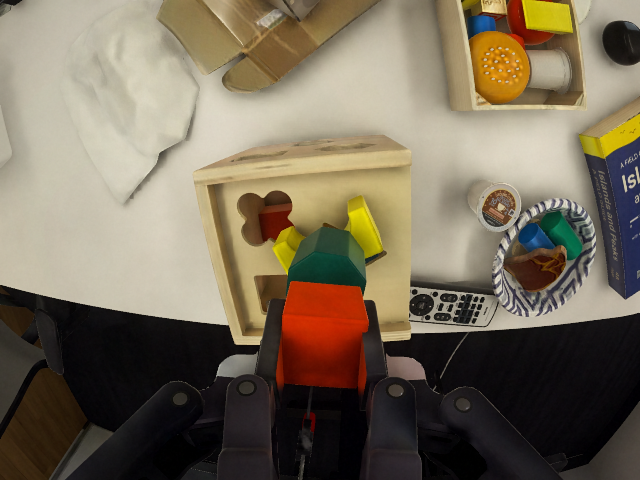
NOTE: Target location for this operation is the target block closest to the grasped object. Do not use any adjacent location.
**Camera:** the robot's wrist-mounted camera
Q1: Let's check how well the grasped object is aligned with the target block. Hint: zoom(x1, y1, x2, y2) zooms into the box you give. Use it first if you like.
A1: zoom(250, 210, 420, 380)
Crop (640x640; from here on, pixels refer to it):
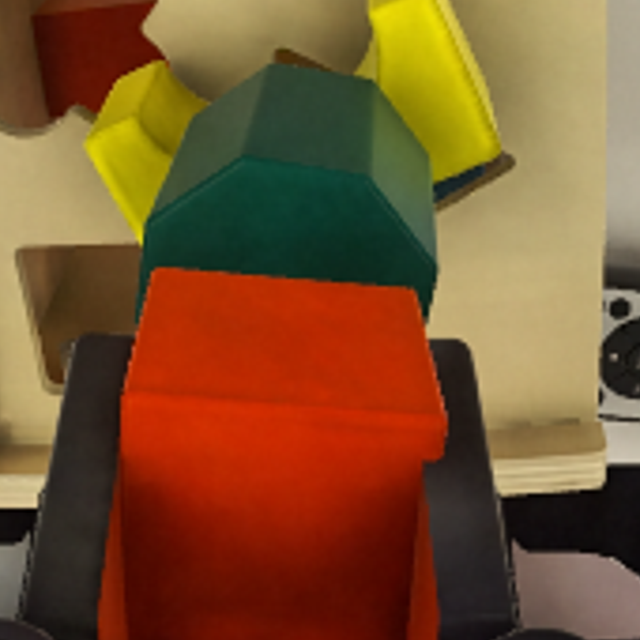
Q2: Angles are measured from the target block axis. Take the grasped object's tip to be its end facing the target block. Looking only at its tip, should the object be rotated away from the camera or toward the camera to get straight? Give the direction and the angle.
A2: Toward the camera, 6°
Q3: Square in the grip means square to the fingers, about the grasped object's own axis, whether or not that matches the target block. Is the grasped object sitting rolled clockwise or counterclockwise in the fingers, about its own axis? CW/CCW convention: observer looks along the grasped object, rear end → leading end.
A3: clockwise
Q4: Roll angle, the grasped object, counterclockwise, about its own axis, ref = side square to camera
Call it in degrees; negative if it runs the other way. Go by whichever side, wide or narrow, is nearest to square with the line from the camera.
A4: -4
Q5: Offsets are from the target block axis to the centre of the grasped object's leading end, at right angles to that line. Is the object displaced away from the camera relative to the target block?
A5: No
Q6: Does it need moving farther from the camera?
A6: Yes.
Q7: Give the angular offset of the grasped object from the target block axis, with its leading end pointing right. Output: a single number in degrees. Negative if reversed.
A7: -3
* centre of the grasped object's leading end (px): (273, 397)
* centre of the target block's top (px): (282, 302)
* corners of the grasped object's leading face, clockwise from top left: (152, 263), (417, 284), (383, 515), (140, 496)
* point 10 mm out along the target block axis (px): (277, 344)
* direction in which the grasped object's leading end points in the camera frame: [0.01, -0.27, 0.96]
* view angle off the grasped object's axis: 29°
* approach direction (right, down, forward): [0.08, -0.37, 0.92]
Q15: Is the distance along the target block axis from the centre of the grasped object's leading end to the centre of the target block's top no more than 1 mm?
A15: no
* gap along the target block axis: 22.7 mm
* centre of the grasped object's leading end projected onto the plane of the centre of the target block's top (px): (286, 295)
